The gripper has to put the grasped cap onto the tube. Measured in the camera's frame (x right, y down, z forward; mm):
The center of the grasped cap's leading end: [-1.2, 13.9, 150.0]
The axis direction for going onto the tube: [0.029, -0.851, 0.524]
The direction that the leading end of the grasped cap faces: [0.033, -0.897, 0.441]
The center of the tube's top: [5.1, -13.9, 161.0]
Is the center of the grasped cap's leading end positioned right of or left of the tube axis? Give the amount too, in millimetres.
Left, 5 mm
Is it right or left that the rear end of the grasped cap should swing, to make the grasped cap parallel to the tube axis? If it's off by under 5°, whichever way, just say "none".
none
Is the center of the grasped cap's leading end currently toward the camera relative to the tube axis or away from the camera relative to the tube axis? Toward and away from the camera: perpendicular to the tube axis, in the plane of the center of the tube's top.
Away
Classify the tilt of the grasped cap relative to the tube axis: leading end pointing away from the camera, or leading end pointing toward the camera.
Toward
